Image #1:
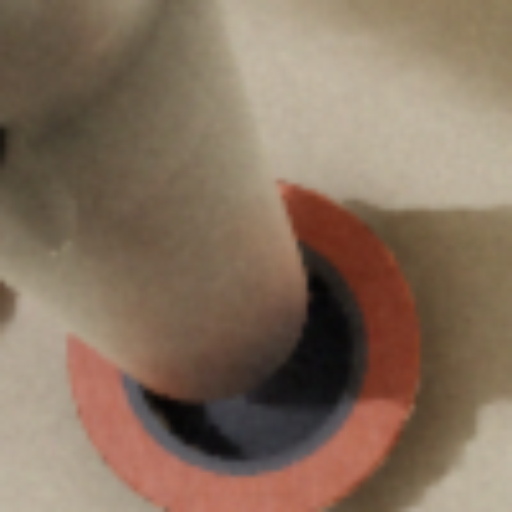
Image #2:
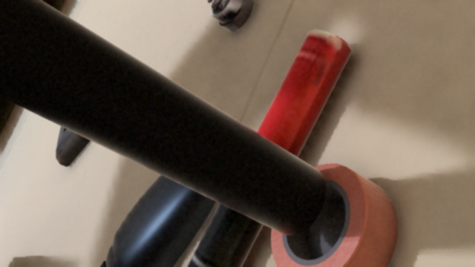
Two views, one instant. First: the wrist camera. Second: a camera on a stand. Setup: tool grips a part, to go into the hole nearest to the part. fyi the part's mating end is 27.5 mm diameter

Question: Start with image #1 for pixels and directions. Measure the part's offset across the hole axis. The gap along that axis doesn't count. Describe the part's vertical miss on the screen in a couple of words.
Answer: Too far up
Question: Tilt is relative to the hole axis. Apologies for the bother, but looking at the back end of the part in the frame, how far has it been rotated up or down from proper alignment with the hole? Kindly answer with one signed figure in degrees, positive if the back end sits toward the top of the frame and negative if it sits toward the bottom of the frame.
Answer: +2.0°
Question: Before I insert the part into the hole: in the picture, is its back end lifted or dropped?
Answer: Lifted
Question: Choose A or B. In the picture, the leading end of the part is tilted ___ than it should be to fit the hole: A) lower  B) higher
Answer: A
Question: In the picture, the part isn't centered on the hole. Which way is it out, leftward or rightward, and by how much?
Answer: Leftward, 4.8 mm
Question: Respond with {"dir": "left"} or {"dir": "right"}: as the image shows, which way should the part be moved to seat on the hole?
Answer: {"dir": "right"}
